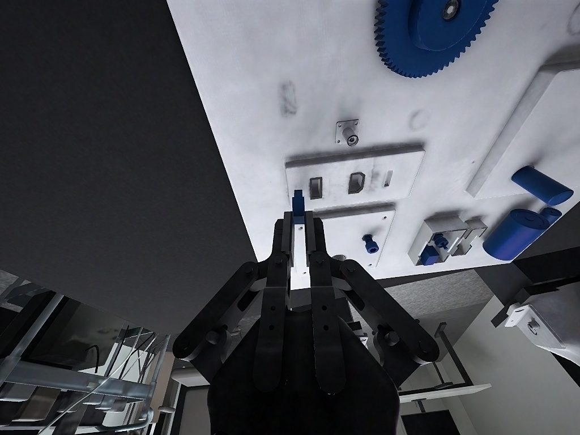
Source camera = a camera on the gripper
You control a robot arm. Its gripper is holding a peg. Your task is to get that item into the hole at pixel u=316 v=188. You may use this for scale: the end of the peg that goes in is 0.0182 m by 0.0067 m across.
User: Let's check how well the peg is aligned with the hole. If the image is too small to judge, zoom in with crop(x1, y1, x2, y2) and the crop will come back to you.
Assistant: crop(260, 140, 360, 240)
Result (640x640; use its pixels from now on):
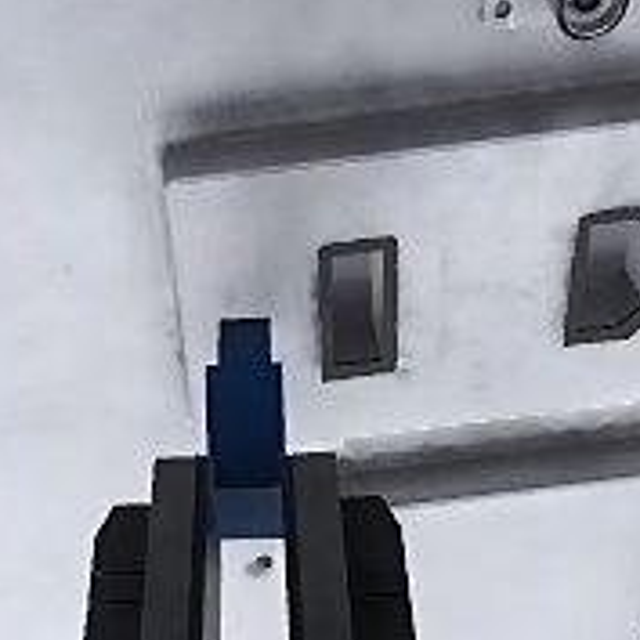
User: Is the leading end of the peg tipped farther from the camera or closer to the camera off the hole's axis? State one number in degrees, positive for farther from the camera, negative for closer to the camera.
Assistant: -3
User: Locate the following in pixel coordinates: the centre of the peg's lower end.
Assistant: (247, 369)
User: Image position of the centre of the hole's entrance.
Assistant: (357, 310)
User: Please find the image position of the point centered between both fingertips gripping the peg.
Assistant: (249, 546)
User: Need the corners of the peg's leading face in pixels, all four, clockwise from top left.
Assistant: (218, 319), (269, 317), (275, 416), (227, 418)
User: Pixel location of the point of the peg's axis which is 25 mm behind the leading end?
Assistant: (248, 508)
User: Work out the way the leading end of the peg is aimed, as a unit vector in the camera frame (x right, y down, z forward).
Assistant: [0.03, -0.75, 0.66]
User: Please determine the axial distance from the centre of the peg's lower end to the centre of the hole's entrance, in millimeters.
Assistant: 10.7 mm
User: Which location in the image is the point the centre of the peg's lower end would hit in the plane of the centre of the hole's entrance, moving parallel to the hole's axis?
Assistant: (239, 322)
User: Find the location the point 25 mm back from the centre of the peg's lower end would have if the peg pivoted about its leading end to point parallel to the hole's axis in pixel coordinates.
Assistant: (271, 497)
